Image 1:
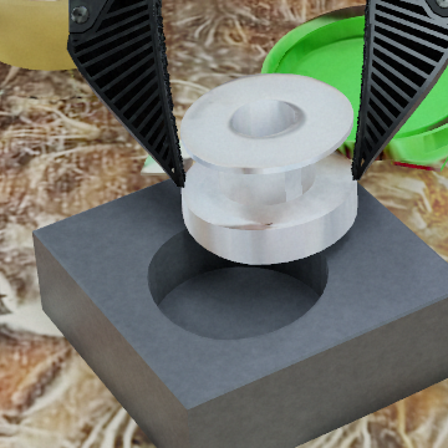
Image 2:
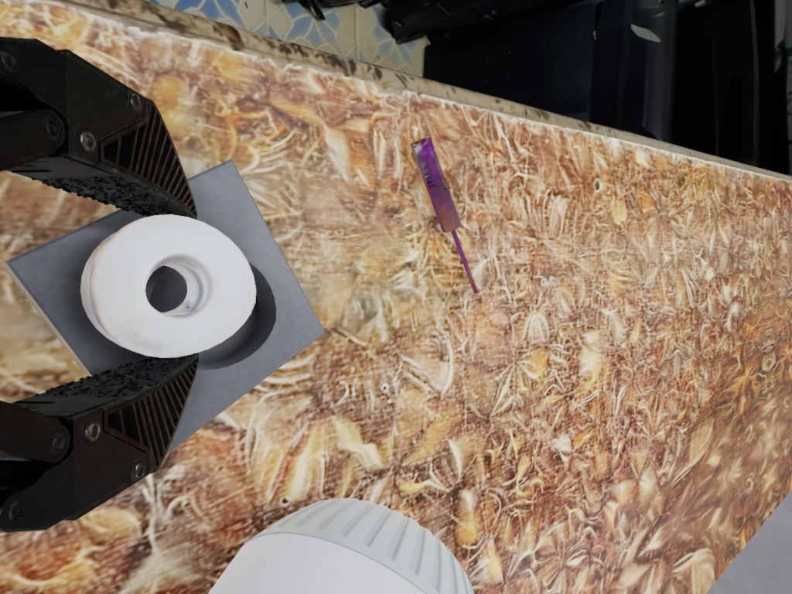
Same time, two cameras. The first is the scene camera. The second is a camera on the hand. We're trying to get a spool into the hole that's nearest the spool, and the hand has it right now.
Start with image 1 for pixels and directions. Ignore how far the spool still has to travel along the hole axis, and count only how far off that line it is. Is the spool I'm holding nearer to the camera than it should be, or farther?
It's farther than it should be.

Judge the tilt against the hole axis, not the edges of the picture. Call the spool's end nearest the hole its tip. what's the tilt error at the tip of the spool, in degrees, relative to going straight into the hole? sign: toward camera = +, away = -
+4.0°

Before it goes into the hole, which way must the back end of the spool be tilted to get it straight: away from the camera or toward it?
The back end must be tilted 4.0° toward the camera.

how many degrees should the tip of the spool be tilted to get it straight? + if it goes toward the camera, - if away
-4.0°

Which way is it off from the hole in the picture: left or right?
Right

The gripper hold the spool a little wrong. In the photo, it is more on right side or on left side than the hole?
Right side
